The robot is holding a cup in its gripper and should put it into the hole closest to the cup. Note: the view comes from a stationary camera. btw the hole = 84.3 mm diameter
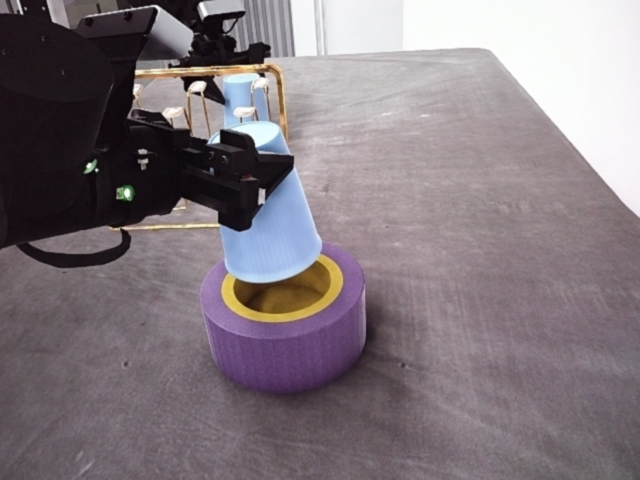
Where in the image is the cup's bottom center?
[273, 252]

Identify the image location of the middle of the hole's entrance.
[282, 281]

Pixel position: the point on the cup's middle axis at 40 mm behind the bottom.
[263, 212]

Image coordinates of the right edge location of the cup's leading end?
[321, 242]

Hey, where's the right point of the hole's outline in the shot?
[330, 275]

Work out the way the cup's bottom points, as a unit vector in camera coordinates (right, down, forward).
[0.16, 0.82, 0.55]

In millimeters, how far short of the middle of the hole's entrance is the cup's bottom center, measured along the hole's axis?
25.1 mm

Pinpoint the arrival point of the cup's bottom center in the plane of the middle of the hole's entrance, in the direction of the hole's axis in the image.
[276, 276]

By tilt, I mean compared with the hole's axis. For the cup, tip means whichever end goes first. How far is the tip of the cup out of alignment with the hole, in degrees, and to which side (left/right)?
6 degrees, right

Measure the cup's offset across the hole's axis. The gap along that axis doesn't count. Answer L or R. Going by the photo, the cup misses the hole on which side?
L

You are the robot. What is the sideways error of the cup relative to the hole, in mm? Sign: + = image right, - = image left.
-4.3 mm

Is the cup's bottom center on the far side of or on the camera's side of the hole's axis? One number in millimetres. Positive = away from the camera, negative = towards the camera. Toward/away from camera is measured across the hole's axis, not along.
9.5

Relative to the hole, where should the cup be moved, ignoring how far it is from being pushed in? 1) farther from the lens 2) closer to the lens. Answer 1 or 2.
2
